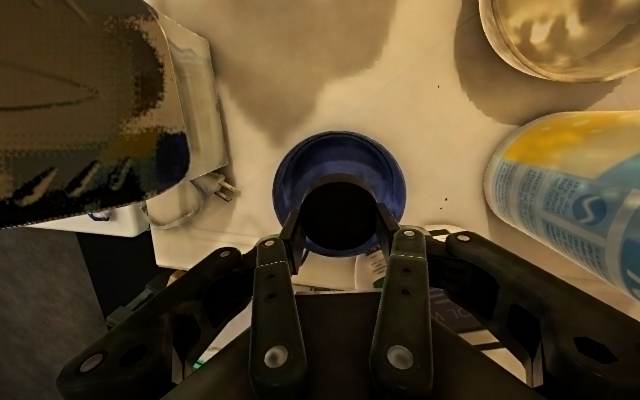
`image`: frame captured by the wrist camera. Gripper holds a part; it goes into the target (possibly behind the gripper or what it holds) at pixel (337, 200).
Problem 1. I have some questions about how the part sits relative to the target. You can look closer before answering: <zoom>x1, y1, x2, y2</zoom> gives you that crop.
<zoom>210, 70, 450, 310</zoom>
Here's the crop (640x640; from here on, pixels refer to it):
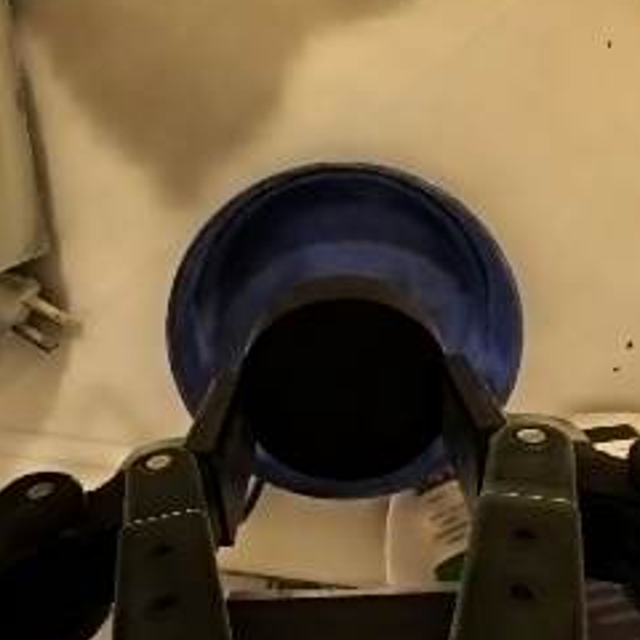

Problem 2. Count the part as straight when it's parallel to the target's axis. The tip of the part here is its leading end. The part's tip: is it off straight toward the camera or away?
Toward, by 8°.

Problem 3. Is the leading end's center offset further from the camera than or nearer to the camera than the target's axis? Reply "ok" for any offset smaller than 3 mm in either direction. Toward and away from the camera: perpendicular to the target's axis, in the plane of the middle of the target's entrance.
Nearer

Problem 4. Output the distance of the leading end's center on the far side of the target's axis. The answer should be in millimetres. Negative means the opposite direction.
-5
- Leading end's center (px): [343, 366]
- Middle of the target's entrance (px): [340, 347]
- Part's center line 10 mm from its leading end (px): [344, 387]
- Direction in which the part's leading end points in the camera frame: [0.07, -0.45, 0.89]
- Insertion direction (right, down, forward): [0.08, -0.33, 0.94]
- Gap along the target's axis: 30 mm
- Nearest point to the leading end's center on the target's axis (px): [339, 386]
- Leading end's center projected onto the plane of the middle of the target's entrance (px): [343, 330]
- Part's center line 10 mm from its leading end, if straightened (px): [343, 382]
